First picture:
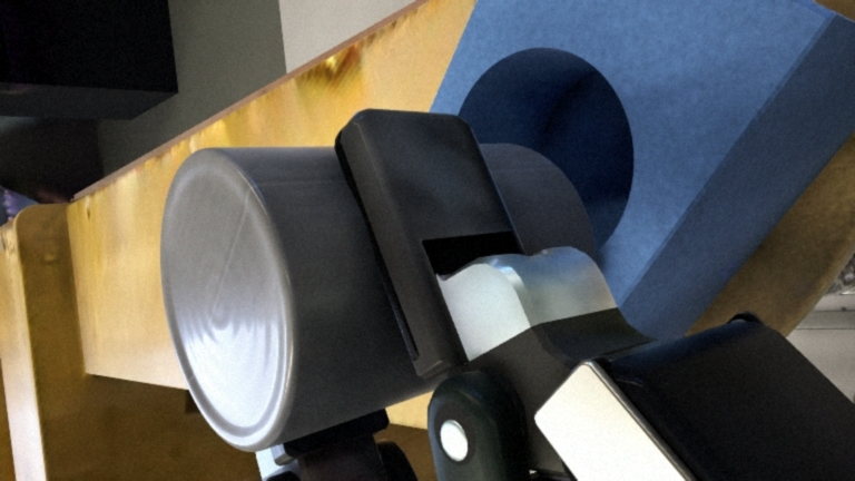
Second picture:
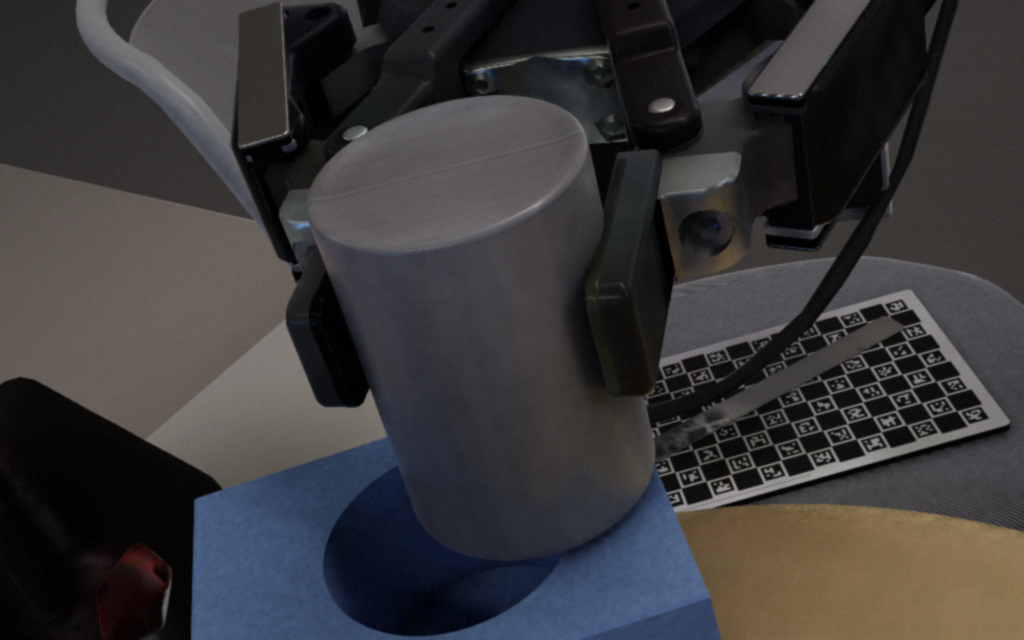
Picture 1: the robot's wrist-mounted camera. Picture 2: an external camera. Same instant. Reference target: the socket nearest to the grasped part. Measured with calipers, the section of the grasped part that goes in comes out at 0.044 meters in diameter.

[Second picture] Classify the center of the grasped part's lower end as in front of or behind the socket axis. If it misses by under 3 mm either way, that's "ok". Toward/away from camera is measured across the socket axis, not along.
Behind

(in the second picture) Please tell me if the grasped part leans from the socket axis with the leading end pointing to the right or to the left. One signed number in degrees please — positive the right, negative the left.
-1

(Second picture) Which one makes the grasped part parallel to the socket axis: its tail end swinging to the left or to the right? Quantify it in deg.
1° left

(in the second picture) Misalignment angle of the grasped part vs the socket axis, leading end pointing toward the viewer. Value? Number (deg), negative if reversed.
0
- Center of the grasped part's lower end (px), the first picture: (506, 250)
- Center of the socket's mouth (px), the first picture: (530, 163)
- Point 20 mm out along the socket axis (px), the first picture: (460, 164)
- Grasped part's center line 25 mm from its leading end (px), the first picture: (414, 266)
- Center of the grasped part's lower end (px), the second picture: (532, 470)
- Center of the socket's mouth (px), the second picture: (447, 532)
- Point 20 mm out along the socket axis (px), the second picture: (413, 446)
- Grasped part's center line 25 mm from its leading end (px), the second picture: (499, 358)
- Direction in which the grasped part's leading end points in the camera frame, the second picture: [0.23, 0.79, 0.57]
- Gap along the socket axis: 0.20 cm
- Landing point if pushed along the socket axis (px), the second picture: (535, 478)
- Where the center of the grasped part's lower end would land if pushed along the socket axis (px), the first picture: (512, 249)
